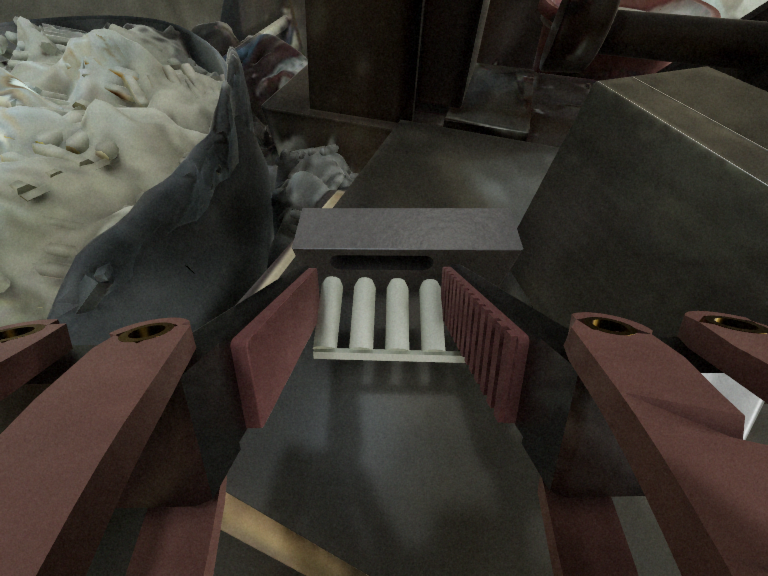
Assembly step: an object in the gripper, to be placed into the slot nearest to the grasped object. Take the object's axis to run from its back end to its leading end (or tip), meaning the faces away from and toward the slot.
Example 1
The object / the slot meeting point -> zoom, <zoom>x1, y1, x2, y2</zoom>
<zoom>240, 160, 500, 420</zoom>
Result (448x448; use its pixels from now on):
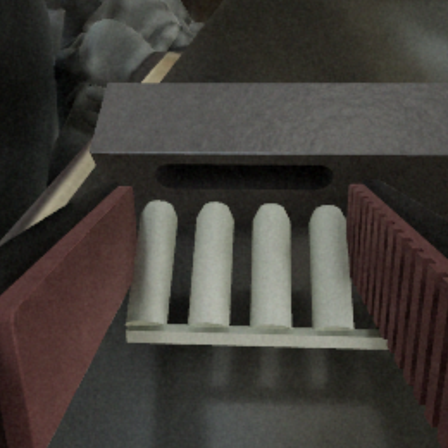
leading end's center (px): (243, 208)
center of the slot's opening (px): (243, 177)
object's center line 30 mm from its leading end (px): (239, 338)
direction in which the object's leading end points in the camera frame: [0.03, -0.90, 0.43]
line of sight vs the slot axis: 53°
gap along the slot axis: 20 mm
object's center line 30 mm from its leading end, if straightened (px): (239, 333)
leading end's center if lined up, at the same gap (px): (241, 238)
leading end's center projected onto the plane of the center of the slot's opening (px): (246, 143)
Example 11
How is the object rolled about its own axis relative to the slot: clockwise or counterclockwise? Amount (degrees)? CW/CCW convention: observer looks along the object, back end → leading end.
clockwise, 2°
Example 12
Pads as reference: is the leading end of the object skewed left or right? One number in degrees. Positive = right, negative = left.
+2
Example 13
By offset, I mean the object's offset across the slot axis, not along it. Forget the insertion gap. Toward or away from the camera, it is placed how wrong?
Too much toward the camera
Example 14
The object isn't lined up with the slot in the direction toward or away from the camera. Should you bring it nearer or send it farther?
Farther
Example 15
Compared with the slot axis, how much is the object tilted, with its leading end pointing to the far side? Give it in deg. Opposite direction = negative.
-6
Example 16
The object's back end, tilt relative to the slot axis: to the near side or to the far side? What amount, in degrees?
far side, 6°
